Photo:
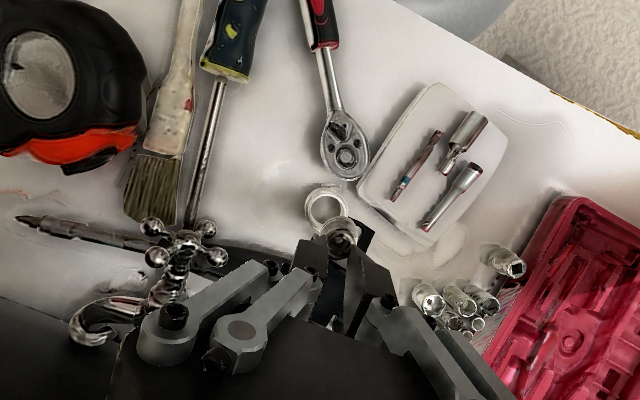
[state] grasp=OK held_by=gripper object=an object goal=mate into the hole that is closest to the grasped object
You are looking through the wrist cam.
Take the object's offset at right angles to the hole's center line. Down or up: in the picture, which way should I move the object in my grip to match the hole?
up
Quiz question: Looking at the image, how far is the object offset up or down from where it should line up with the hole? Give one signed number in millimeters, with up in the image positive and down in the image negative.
-7 mm
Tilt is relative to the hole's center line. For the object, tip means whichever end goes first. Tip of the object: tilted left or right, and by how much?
Right by 5°
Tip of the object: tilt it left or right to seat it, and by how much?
Left by 5°
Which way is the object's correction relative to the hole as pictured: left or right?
Left
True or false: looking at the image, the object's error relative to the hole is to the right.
True
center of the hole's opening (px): (327, 213)
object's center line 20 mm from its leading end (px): (339, 240)
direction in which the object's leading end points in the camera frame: [0.00, -0.13, 0.99]
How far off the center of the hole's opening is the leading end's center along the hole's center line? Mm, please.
Hard to tell when looking along the axis: roughly 19 to 43 mm. A look from the side would settle it.
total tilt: 5 degrees
